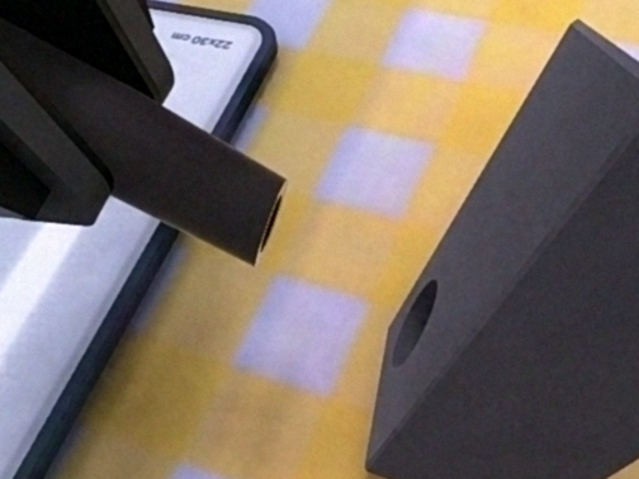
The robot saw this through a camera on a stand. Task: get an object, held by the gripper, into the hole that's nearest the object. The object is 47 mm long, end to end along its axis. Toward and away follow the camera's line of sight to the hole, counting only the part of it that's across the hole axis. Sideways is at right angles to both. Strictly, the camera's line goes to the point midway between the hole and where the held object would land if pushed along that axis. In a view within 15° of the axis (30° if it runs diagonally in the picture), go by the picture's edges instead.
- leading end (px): [273, 224]
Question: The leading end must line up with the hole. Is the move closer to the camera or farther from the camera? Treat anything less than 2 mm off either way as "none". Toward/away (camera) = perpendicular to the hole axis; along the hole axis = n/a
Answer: closer
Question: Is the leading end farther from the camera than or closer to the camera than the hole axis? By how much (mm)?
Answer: 5.3 mm farther
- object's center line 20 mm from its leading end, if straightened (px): [152, 166]
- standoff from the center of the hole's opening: 27.9 mm
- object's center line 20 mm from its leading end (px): [150, 159]
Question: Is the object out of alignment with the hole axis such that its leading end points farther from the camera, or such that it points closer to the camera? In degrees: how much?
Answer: 5 deg farther
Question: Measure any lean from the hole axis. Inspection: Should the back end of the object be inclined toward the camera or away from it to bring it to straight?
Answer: The back end should be inclined 5° away from the camera.
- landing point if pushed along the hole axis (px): [419, 295]
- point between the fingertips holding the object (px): [54, 106]
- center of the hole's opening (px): [413, 323]
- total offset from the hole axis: 7.1 mm
